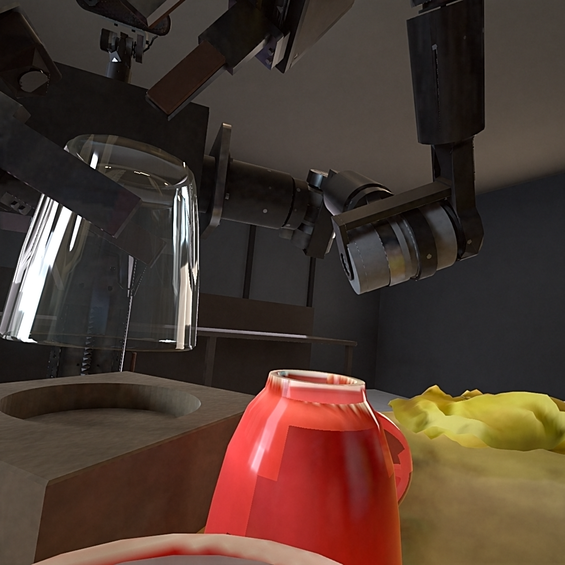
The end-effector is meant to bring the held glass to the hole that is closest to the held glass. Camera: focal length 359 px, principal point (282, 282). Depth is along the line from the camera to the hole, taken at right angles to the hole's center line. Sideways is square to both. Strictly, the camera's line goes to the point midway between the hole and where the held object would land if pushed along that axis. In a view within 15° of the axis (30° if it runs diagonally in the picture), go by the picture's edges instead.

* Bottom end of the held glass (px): (106, 342)
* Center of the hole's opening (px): (109, 399)
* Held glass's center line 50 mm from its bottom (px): (124, 228)
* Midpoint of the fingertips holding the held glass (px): (145, 240)
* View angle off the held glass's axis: 86°
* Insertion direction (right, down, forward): [-0.09, 0.99, -0.12]

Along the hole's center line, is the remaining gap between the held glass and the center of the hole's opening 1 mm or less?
No
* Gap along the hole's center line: 23.6 mm
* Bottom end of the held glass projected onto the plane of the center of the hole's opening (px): (97, 399)

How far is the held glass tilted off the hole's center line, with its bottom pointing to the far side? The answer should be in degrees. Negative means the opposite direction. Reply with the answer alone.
-1

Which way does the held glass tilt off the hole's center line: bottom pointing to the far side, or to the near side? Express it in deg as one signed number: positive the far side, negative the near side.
-1

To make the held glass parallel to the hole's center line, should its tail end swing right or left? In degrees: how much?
Left, 1°

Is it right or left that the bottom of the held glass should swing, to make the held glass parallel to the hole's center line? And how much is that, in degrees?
Right, 1°
